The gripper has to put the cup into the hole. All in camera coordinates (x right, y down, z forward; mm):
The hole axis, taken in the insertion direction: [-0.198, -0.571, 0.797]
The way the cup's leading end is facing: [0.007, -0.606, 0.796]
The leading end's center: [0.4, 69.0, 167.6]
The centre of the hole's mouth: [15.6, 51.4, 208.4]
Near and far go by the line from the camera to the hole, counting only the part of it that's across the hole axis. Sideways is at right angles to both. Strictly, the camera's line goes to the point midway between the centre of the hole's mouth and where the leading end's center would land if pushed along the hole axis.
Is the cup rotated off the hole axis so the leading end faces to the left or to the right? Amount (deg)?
Right, 12°

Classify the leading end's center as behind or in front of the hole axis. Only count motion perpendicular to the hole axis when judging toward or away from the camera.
In front

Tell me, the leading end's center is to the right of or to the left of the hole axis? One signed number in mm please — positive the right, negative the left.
-21.2
